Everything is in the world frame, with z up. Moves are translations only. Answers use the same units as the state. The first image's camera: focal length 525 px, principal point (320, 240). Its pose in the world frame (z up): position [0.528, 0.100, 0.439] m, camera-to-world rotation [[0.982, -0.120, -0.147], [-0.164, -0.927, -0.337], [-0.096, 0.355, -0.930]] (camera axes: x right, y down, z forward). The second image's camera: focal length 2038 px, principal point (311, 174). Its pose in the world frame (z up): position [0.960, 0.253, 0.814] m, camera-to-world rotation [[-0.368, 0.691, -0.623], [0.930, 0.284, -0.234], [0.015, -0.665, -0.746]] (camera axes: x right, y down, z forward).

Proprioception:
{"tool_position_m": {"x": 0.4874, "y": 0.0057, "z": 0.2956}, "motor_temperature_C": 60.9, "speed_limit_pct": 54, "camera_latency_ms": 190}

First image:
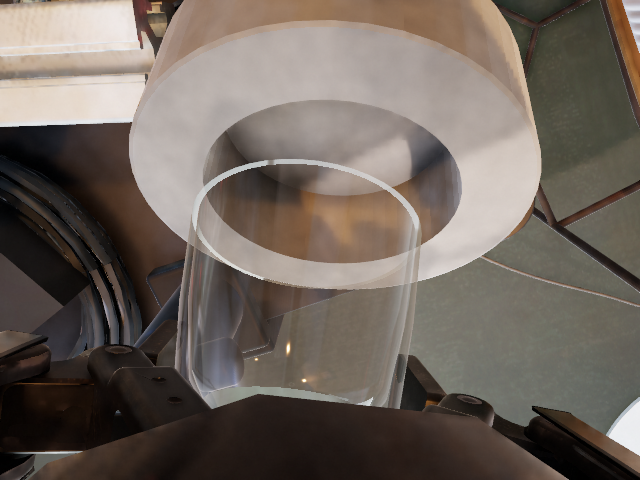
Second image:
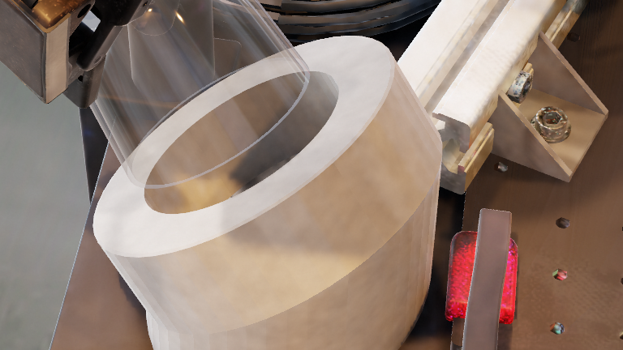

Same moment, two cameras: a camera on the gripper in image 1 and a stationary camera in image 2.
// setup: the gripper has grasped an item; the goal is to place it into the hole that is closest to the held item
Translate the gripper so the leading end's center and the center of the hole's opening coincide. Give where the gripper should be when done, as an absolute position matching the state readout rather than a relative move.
{"x": 0.4986, "y": 0.0194, "z": 0.3021}

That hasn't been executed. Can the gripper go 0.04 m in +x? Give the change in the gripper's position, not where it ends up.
{"x": 0.0400, "y": 0.0000, "z": 0.0000}
